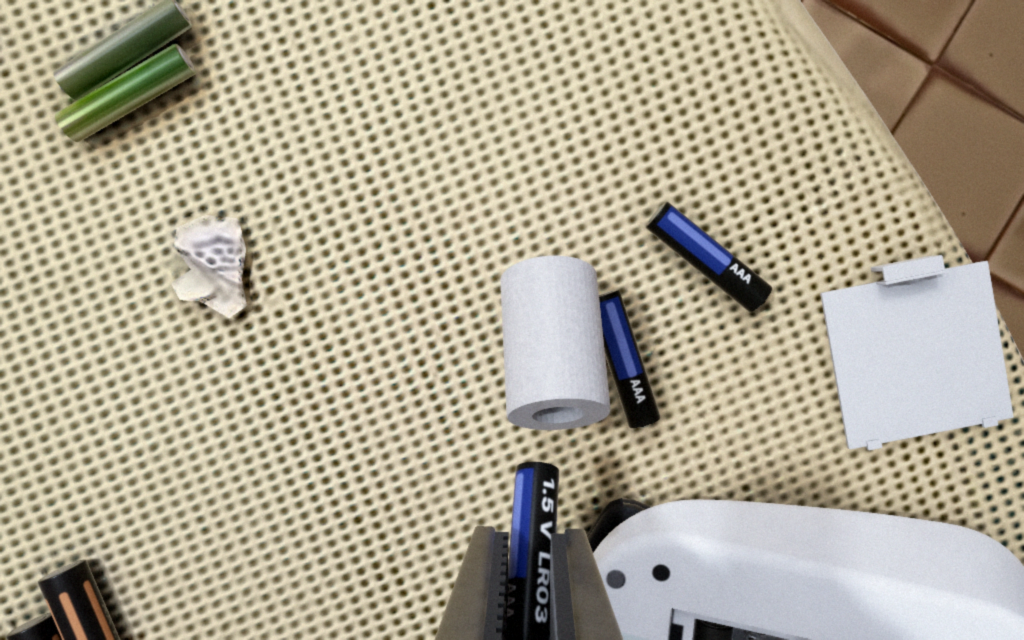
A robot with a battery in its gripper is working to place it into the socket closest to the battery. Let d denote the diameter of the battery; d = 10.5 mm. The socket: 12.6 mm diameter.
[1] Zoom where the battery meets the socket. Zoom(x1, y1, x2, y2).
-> zoom(380, 310, 710, 640)
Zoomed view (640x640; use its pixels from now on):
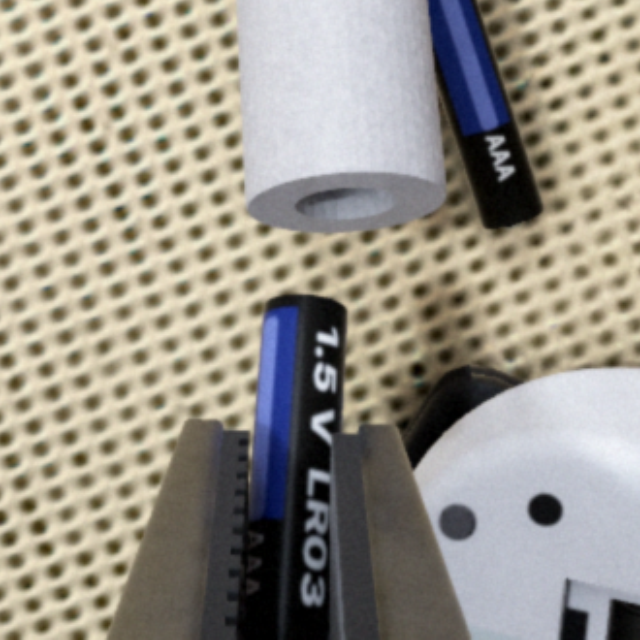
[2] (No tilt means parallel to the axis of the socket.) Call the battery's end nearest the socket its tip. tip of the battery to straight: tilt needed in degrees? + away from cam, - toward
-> -6°
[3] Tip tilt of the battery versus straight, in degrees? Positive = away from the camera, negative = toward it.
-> +6°
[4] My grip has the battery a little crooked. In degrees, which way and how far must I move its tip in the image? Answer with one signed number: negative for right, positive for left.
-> 7°
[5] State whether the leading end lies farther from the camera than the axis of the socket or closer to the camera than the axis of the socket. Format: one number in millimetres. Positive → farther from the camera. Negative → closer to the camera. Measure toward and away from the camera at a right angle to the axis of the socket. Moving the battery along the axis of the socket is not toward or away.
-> 7.3
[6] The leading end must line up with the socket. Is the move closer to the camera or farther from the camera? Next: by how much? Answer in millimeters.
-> 7.3 mm closer
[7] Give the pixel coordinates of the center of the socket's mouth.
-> [346, 204]
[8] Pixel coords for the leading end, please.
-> [306, 304]
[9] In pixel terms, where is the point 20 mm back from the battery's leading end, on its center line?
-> [295, 466]
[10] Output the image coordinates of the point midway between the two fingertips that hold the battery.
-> [289, 521]
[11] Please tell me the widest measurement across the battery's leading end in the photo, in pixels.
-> 85
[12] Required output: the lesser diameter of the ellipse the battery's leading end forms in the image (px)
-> 29
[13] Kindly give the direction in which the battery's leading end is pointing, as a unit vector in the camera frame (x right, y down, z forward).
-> [0.08, -0.86, 0.50]
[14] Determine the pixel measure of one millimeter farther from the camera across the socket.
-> 2.5
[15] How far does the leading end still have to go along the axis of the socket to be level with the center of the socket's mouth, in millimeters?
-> 10.4 mm
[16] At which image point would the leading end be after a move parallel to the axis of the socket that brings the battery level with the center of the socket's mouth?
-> [301, 224]
